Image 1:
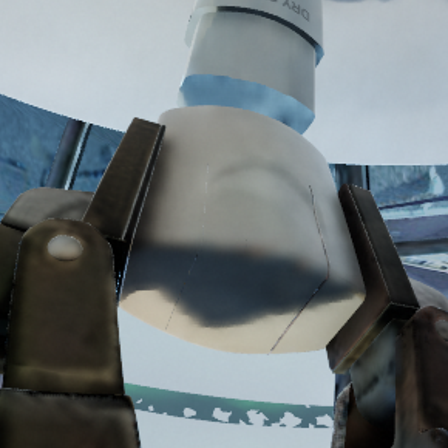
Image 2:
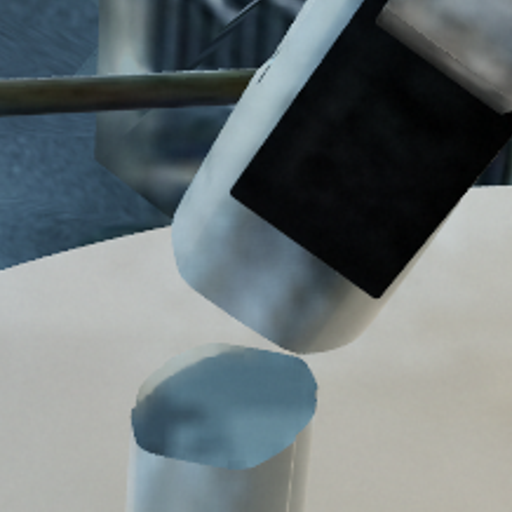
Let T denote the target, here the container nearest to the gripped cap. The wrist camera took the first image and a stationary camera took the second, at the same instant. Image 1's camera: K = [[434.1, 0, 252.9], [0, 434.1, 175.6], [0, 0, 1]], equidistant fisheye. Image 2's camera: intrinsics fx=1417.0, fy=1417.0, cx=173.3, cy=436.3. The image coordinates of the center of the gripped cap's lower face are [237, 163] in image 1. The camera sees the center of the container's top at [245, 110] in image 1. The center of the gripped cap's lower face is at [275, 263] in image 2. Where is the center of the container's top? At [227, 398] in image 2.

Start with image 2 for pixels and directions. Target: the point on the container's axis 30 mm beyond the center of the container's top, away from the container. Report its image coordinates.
[244, 197]

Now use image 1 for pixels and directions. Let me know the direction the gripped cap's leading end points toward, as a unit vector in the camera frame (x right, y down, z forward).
[-0.03, -0.57, 0.82]

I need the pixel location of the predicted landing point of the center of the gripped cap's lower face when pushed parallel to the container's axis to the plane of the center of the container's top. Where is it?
[246, 99]

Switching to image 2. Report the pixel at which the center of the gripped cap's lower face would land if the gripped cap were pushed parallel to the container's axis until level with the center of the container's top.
[262, 400]

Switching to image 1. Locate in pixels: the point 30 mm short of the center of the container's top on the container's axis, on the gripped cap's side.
[232, 204]

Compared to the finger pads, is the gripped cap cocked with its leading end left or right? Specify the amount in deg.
left, 1°

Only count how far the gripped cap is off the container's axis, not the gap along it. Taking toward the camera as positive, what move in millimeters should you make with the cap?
-5.0 mm

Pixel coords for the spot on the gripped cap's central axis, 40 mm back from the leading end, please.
[237, 286]

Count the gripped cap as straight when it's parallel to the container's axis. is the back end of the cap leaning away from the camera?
no
